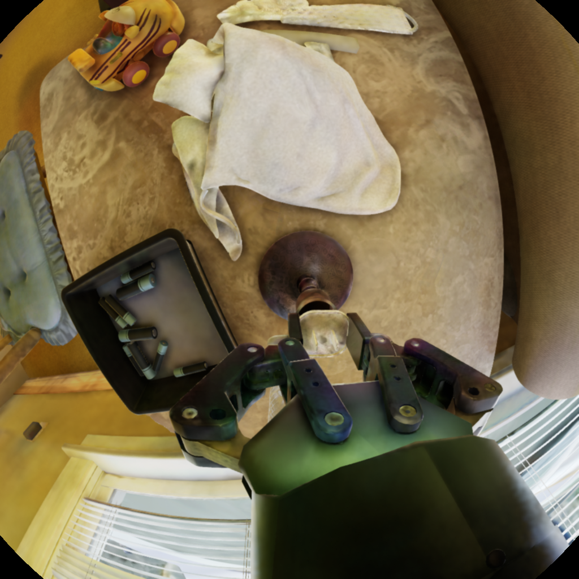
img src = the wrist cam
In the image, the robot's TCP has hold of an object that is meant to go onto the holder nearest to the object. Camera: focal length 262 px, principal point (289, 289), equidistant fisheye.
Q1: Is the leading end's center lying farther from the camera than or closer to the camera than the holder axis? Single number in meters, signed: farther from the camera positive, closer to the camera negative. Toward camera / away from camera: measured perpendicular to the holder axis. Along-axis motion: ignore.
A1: +0.0094
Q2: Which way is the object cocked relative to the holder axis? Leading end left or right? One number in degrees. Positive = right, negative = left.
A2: -1
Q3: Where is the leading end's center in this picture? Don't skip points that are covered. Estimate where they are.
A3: (322, 333)
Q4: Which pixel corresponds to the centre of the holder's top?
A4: (316, 319)
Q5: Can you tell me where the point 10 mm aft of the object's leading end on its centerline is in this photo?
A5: (324, 340)
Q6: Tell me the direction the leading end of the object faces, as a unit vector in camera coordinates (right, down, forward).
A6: [-0.04, -0.32, 0.95]
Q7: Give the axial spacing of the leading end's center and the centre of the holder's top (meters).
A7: 0.0037
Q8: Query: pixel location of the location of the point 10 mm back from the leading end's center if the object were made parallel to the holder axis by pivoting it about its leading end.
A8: (324, 340)
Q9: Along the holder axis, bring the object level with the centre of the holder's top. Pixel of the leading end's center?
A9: (321, 330)
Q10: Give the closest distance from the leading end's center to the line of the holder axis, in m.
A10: 0.0095
